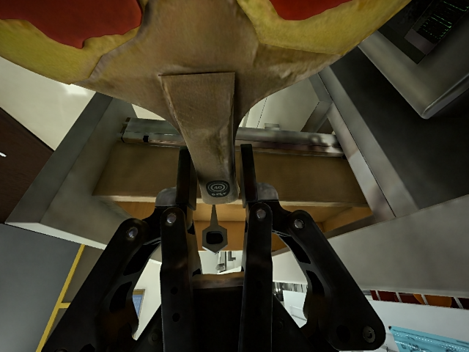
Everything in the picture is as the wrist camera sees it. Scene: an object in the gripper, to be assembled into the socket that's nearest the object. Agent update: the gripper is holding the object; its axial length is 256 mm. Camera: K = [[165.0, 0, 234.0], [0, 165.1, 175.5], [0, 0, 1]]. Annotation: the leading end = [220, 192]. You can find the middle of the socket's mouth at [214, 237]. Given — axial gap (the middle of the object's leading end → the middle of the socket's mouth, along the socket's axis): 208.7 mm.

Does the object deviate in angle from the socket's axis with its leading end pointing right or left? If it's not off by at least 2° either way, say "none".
Right

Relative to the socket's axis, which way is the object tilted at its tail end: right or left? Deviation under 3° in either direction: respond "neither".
Left

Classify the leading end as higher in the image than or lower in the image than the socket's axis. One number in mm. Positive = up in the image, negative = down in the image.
-2

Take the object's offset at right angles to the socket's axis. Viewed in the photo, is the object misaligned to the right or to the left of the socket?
Right

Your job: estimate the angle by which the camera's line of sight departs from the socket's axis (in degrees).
10.8°

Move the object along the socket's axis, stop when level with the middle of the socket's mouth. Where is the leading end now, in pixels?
[216, 238]
